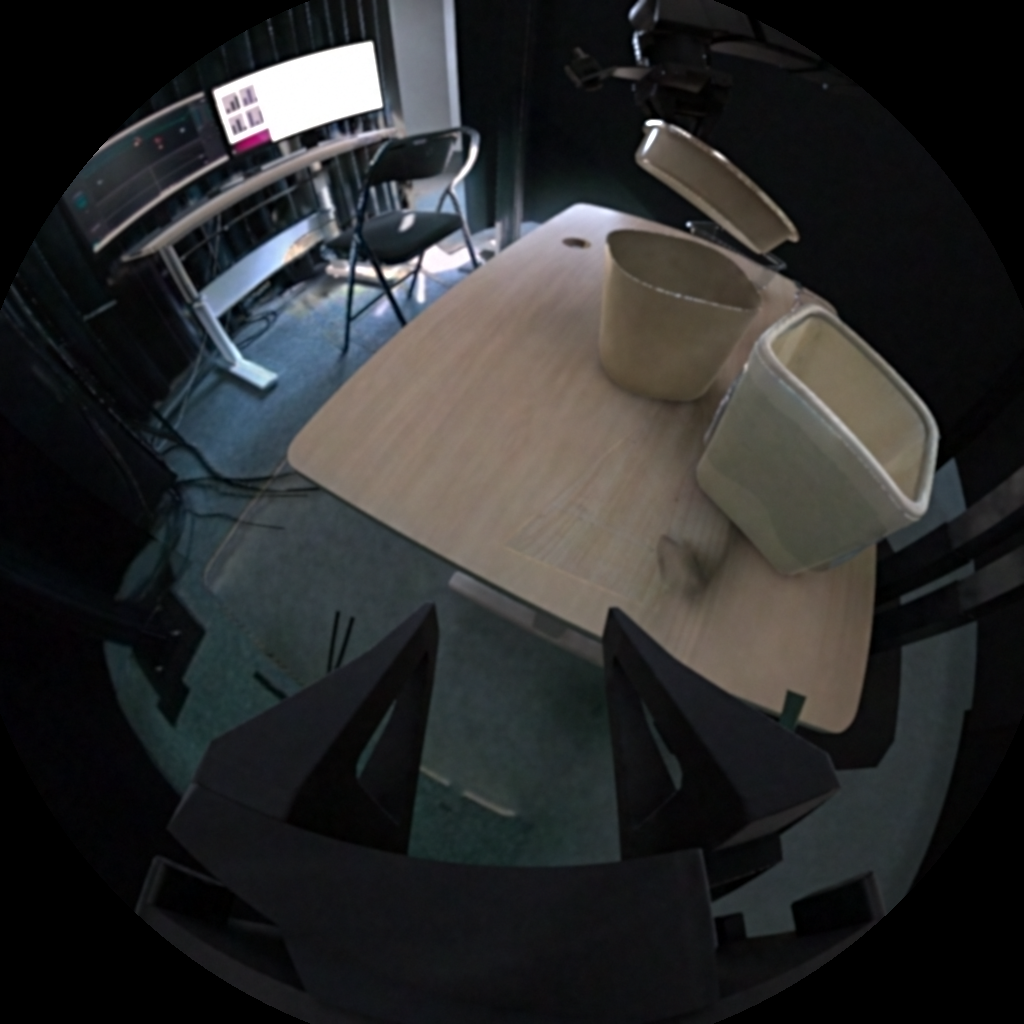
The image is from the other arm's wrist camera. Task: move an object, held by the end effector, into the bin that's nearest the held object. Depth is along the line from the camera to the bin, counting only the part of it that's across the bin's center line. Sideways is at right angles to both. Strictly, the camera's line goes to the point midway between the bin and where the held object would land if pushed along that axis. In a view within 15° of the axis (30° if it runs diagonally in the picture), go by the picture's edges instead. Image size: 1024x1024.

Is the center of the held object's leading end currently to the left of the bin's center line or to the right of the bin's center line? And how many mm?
left, 4 mm
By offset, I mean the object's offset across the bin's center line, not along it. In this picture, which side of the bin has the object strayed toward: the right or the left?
It has strayed toward the left.
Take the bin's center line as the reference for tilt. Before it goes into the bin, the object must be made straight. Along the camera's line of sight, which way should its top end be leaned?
Toward the camera
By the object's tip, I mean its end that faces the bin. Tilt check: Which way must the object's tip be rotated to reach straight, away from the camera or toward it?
The tip must be rotated 16° away from the camera.
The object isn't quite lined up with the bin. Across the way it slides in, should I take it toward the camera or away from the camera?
toward
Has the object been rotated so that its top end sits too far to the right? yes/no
yes
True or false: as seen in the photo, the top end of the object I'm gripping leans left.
False
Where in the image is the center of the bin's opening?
(685, 262)
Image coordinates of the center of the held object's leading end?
(698, 203)
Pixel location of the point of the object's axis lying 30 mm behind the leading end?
(717, 179)
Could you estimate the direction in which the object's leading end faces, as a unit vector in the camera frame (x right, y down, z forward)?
[-0.43, 0.47, 0.77]
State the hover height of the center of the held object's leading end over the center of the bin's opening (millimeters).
58 mm
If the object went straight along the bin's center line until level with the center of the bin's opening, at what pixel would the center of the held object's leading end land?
(682, 257)
